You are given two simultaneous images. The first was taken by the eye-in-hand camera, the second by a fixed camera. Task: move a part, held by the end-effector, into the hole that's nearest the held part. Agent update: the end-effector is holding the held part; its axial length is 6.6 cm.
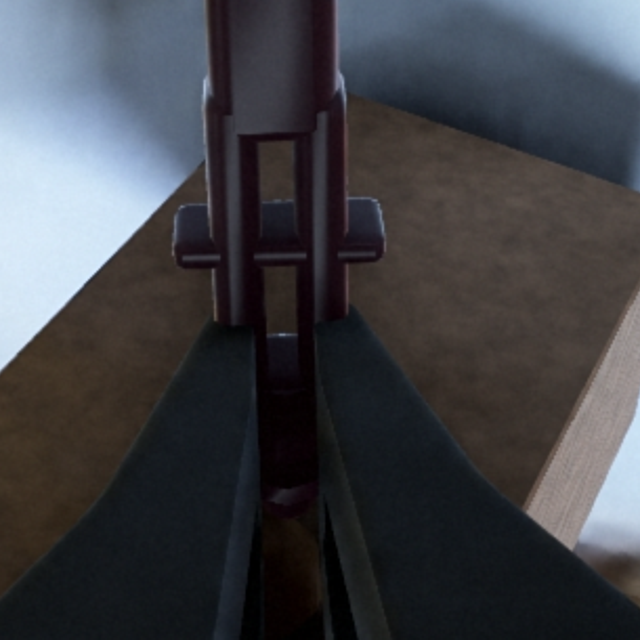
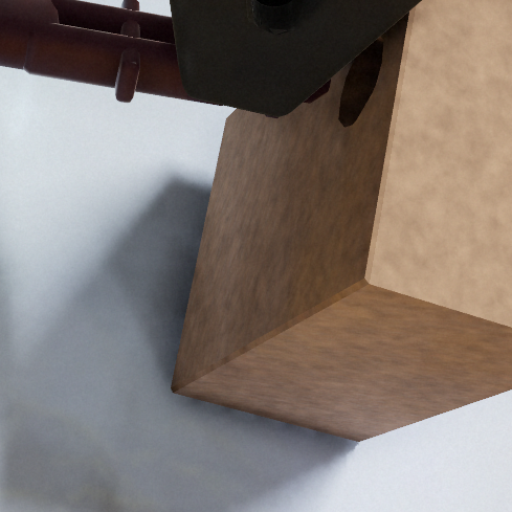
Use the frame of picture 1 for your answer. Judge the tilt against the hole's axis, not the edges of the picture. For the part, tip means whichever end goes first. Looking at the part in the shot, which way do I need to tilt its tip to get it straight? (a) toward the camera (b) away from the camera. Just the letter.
b
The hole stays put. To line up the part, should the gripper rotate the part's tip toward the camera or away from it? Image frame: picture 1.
Rotate the tip 10.0° away from the camera.
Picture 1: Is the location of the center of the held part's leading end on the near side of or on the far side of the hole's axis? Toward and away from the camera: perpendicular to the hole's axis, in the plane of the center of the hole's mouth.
Far side
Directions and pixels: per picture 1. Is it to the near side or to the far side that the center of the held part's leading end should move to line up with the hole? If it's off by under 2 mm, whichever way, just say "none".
Near side
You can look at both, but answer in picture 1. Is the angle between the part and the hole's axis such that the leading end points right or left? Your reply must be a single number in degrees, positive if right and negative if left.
1.7
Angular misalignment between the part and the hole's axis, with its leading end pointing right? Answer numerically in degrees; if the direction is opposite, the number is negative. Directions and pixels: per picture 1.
1.7
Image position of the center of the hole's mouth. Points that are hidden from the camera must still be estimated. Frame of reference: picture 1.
(249, 572)
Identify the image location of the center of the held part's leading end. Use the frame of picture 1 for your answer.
(288, 509)
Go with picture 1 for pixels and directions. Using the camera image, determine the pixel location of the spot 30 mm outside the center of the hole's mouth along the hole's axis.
(244, 311)
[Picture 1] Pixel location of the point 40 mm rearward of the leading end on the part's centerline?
(273, 77)
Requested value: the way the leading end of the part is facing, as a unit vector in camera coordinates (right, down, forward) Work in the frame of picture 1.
[0.02, 0.91, 0.42]
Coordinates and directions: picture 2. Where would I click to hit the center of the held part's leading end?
(328, 83)
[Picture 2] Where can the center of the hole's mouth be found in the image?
(360, 80)
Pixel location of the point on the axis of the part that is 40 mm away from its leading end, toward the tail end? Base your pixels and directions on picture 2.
(25, 31)
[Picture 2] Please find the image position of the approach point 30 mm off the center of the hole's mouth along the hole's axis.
(144, 3)
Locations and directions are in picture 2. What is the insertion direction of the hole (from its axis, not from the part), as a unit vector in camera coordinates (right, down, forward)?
[0.90, 0.27, 0.35]
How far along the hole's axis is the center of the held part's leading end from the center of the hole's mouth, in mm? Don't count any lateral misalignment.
2.5 mm
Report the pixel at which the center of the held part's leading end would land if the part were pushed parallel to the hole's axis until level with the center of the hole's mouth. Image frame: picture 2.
(345, 89)
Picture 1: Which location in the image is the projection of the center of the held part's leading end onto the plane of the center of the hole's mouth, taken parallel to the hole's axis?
(287, 528)
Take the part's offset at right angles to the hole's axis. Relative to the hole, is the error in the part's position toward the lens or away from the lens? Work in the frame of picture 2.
Away from the lens
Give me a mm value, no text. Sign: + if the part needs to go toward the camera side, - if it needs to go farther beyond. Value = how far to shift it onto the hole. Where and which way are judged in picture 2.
5.0
